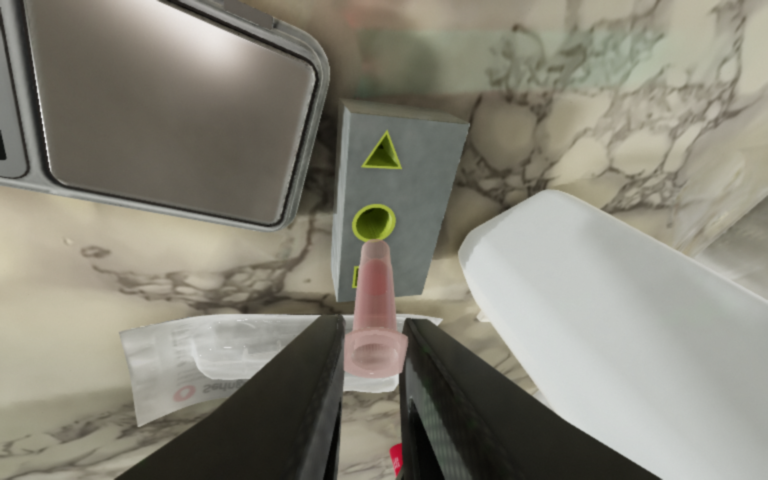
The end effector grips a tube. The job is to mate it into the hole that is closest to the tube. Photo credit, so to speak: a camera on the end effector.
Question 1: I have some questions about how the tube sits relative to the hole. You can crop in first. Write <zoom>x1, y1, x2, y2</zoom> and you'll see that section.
<zoom>240, 150, 470, 380</zoom>
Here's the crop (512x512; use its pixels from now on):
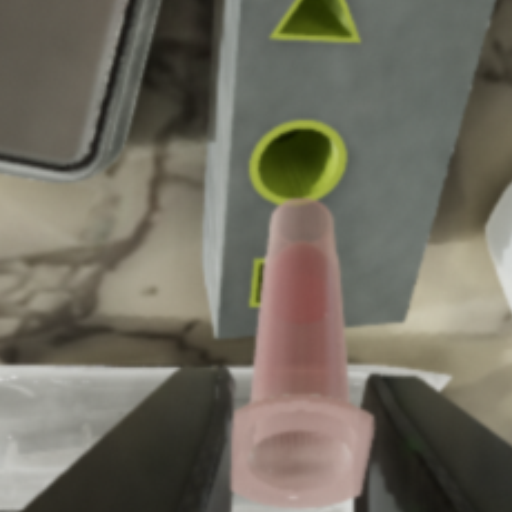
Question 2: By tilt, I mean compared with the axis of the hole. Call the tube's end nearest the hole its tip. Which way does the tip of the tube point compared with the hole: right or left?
Right
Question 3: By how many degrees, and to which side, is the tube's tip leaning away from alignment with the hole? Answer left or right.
13 degrees, right
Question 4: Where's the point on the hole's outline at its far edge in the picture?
(311, 195)
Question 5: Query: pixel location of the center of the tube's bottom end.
(302, 223)
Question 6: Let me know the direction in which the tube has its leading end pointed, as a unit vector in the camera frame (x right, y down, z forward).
[-0.02, -0.58, 0.81]
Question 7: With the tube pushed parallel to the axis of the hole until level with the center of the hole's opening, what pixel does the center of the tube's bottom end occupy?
(271, 145)
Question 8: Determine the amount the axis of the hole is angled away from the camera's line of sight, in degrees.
34 deg
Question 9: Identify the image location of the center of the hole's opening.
(298, 164)
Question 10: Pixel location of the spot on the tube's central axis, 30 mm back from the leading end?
(300, 434)
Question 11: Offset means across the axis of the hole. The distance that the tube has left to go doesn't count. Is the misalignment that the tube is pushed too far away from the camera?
No
